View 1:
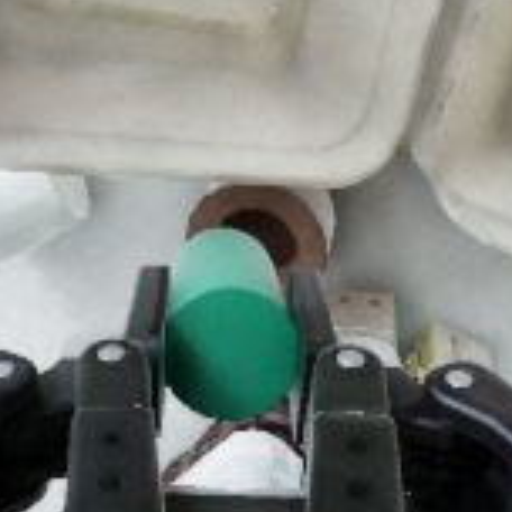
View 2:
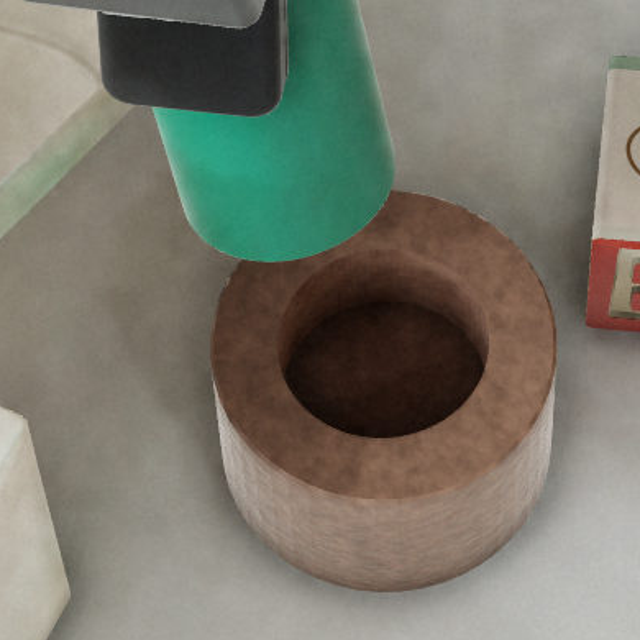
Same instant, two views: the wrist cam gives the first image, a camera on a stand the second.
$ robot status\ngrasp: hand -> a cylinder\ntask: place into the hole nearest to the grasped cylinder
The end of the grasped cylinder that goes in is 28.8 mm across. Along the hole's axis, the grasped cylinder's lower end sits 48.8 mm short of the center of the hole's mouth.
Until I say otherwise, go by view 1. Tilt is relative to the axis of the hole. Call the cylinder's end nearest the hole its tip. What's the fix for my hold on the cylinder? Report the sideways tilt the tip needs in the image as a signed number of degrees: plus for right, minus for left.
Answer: 8°
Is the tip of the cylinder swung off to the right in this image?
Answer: No.
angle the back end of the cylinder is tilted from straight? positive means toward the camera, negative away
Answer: +15°
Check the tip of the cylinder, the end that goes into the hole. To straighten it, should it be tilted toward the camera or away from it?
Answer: Toward the camera
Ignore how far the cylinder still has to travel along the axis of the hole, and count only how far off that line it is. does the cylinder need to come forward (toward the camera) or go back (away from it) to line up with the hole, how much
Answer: back, 10.6 mm
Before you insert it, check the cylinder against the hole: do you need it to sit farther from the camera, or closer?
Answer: Farther
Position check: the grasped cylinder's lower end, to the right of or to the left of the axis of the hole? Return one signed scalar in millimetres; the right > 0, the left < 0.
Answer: -5.0
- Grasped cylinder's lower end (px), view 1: (223, 278)
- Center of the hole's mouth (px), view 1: (254, 250)
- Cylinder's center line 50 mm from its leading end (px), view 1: (227, 337)
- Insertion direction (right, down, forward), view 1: [0.32, -0.44, 0.84]
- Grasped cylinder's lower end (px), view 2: (289, 180)
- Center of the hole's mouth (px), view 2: (383, 342)
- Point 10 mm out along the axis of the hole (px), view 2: (382, 312)
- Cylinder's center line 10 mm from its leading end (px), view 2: (274, 129)
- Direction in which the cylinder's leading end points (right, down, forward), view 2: [0.18, 0.61, 0.78]
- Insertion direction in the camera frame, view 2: [0.02, 0.40, 0.92]
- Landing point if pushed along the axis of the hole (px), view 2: (300, 337)
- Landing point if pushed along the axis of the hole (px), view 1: (253, 217)
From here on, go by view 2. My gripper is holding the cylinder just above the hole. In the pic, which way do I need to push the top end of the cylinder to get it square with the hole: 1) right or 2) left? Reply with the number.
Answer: 1
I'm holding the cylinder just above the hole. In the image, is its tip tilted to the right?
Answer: Yes
